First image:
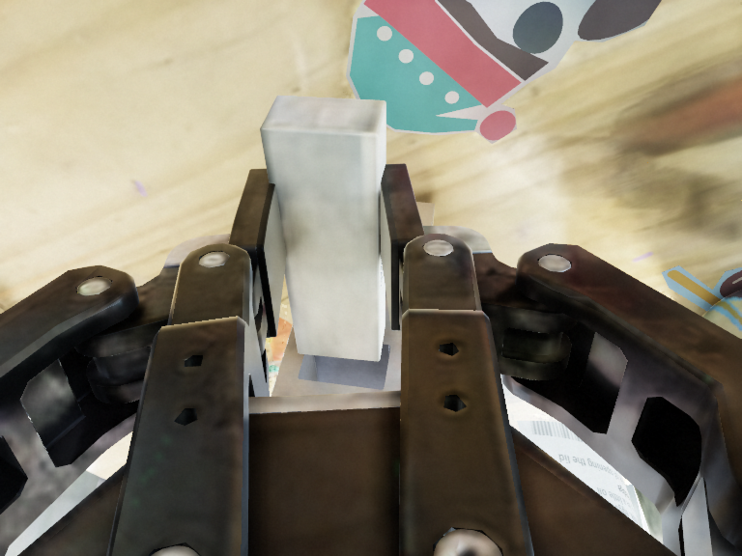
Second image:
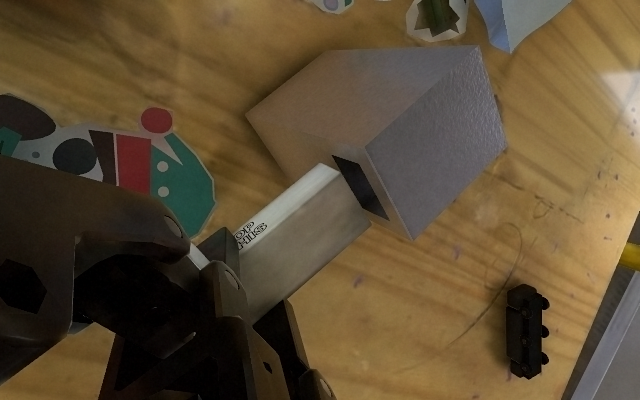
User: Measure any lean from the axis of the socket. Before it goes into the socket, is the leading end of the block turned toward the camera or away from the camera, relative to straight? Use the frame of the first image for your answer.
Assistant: toward
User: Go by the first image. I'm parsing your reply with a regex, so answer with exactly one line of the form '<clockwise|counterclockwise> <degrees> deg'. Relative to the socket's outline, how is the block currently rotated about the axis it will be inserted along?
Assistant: counterclockwise 2 deg
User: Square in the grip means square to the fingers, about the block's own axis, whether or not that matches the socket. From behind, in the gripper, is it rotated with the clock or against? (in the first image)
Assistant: with
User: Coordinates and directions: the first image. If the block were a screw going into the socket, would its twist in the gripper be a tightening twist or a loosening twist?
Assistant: It would be a tightening twist of 11 degrees.
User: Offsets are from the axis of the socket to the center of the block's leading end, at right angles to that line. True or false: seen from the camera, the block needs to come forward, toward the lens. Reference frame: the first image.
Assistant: True
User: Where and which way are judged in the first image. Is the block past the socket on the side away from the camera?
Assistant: Yes
